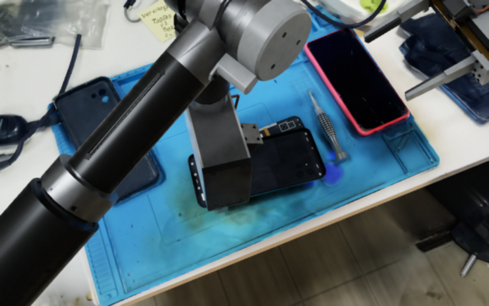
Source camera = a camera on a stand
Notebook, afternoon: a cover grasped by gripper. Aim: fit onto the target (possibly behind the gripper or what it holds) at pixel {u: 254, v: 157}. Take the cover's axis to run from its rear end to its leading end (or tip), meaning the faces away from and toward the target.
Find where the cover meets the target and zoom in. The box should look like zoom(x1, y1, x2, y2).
zoom(110, 36, 380, 306)
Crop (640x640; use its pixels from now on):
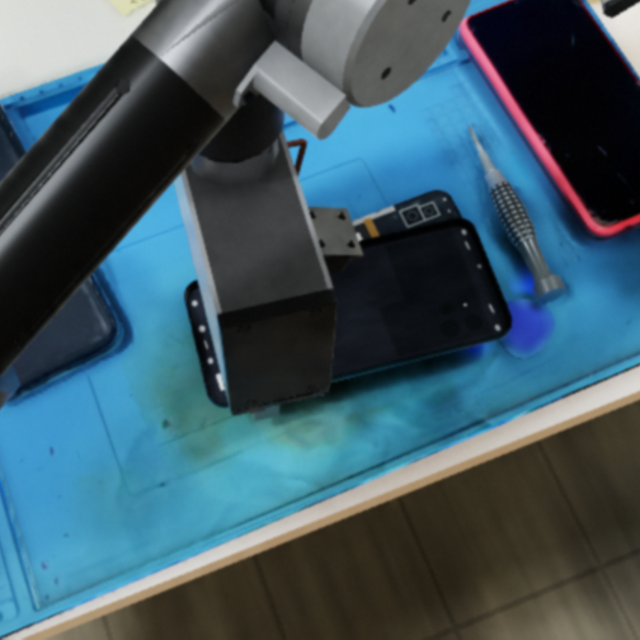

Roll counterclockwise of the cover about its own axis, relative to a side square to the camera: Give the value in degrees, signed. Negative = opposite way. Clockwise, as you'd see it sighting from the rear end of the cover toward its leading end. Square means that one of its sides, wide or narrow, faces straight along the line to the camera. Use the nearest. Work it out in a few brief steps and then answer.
Across its leading end, its midline runs from [201, 350] to [487, 279]
Square to the camera, that would run from [198, 311] to [495, 317]
So it's rolled about 17° counterclockwise
Final answer: 17

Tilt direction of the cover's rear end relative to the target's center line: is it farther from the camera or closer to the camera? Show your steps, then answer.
Leading end at [346, 314]
10 mm back along its center line: [346, 305]
If it were straight, that would be at [346, 306]
The difference has a component of 1.2 px farther from the camera
At about 1.72 px/mm, that's 1.2 / 1.72 = 0.7 mm
Its rear end leans asin(0.7 / 10) = 4° that way, so its leading end points closer to the camera
Final answer: farther

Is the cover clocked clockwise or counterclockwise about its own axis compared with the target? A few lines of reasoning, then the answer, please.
Across its leading end, its midline runs from [201, 350] to [487, 279]
Matched to the target, that would run from [206, 367] to [479, 264]
So it's rolled about 7° clockwise
Final answer: clockwise

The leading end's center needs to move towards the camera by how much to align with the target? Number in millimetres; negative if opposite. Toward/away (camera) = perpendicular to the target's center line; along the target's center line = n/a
-20.1
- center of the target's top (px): [341, 288]
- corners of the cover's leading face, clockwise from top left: [187, 293], [465, 227], [509, 335], [215, 409]
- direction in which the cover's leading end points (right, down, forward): [0.01, 0.50, 0.87]
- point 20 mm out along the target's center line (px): [341, 272]
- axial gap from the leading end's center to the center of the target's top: 9.7 mm
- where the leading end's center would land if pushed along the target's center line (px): [346, 321]
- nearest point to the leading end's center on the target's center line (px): [341, 280]
